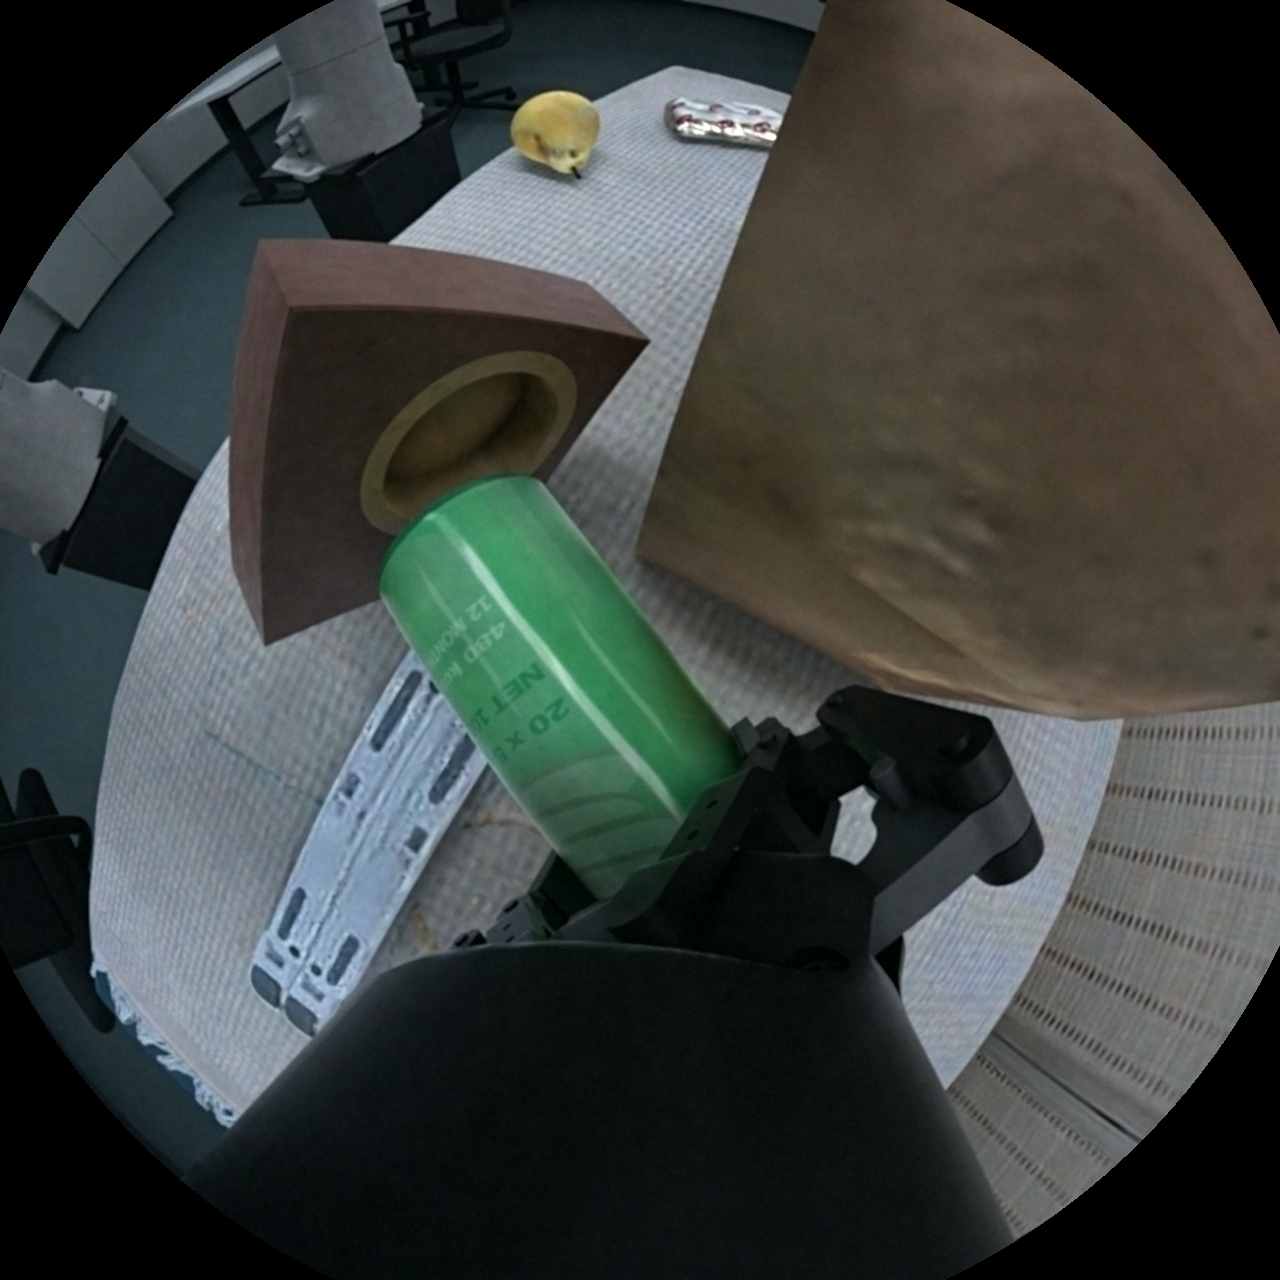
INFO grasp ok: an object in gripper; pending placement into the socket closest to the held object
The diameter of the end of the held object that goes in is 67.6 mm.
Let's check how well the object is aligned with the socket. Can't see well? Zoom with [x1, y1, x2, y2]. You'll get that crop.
[0, 260, 780, 1040]
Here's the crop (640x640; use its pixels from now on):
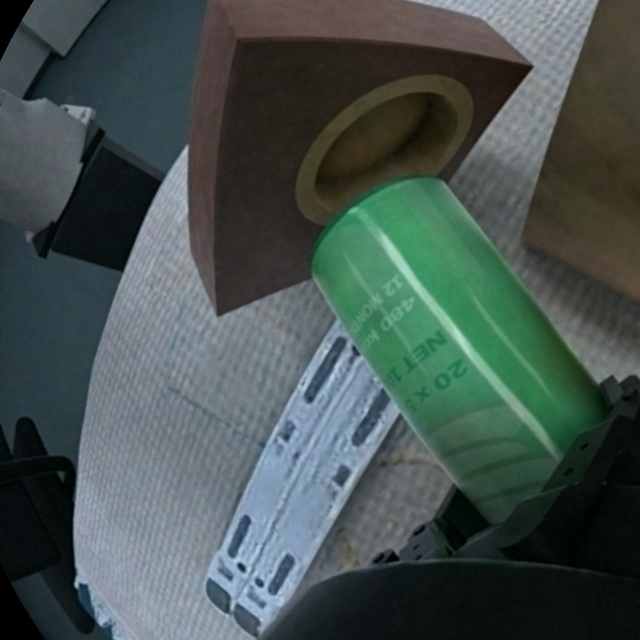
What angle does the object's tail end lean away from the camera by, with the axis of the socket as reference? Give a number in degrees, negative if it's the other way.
0.1
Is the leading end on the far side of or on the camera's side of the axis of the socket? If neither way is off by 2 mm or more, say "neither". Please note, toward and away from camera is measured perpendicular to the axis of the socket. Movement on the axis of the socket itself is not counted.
Far side
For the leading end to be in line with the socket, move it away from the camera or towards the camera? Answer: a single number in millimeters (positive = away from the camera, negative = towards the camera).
-11.6
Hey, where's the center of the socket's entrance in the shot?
(389, 157)
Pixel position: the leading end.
(378, 229)
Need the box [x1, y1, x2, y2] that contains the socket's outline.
[314, 91, 457, 214]
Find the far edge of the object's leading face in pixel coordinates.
(397, 249)
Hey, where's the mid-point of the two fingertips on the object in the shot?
(545, 450)
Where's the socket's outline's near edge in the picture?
(364, 111)
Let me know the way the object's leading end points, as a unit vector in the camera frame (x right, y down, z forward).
[-0.60, -0.80, 0.06]
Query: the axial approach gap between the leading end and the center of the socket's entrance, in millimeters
18.9 mm
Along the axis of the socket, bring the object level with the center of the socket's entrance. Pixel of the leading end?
(357, 197)
